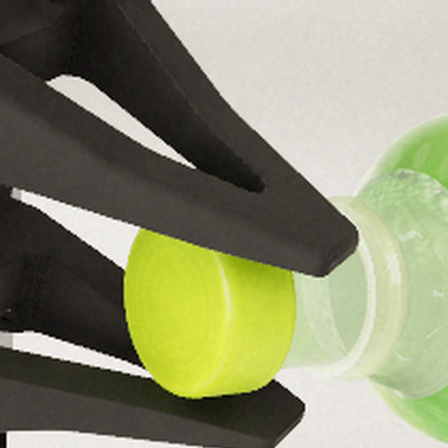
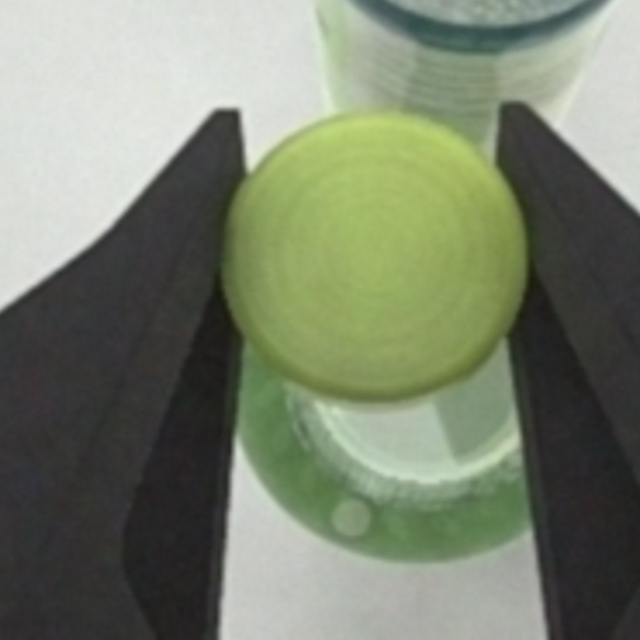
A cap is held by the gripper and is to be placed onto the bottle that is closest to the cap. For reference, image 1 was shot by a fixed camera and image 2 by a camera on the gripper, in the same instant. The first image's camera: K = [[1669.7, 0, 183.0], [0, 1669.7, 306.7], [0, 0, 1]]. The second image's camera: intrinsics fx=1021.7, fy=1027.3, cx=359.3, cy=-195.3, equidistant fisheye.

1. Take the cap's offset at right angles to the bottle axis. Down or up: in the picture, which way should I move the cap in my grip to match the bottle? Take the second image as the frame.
down

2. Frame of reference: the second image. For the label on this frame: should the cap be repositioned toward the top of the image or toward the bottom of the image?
Bottom

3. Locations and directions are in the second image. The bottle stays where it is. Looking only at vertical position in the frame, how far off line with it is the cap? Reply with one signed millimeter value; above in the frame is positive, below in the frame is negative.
+9.0 mm

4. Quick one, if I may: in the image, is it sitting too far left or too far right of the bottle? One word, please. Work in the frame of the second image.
left

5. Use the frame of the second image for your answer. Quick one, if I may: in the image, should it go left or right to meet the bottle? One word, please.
right

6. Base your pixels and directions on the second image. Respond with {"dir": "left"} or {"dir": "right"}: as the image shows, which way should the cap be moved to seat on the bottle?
{"dir": "right"}

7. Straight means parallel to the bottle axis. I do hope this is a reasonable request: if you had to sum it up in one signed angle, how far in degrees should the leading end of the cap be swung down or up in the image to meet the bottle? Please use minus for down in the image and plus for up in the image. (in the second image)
+2°

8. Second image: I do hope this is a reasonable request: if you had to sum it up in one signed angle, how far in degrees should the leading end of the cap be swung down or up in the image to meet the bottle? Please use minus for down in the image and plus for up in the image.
+2°
